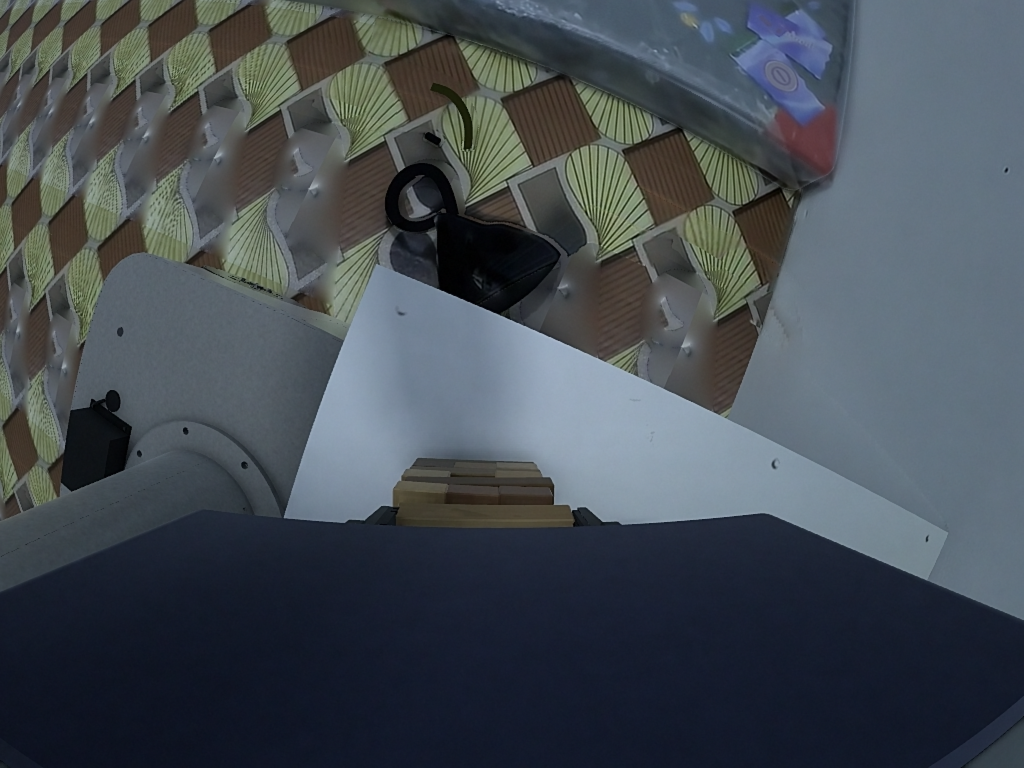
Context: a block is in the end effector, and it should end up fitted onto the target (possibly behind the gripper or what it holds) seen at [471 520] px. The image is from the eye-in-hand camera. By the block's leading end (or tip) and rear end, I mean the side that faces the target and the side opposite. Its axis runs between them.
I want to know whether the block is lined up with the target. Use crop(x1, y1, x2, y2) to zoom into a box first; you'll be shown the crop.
crop(250, 370, 550, 670)
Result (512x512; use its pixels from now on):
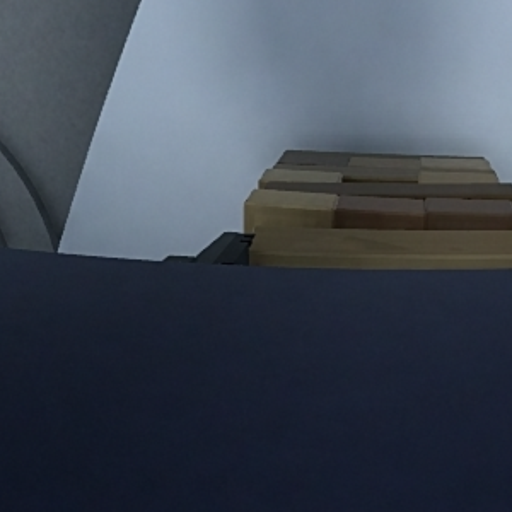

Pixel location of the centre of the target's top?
(378,256)

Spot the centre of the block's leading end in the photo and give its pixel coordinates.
(399,271)

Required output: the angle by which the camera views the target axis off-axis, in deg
20

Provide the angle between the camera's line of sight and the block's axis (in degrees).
29

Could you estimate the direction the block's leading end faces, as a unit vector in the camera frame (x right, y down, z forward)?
[-0.05, -0.20, 0.98]

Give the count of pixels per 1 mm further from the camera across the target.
3.9

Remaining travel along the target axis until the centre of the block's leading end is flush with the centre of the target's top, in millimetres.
7.7 mm

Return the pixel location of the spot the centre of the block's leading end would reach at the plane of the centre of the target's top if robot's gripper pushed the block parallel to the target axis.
(399,259)

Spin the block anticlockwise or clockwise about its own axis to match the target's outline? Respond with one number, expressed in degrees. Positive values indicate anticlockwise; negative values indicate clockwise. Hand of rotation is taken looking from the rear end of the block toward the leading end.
-1

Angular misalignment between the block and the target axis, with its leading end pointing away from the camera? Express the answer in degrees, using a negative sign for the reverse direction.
-8

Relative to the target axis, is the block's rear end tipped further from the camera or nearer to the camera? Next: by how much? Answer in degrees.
8° further

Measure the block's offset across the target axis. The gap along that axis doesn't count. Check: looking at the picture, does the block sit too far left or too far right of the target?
Too far right

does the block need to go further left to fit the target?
yes
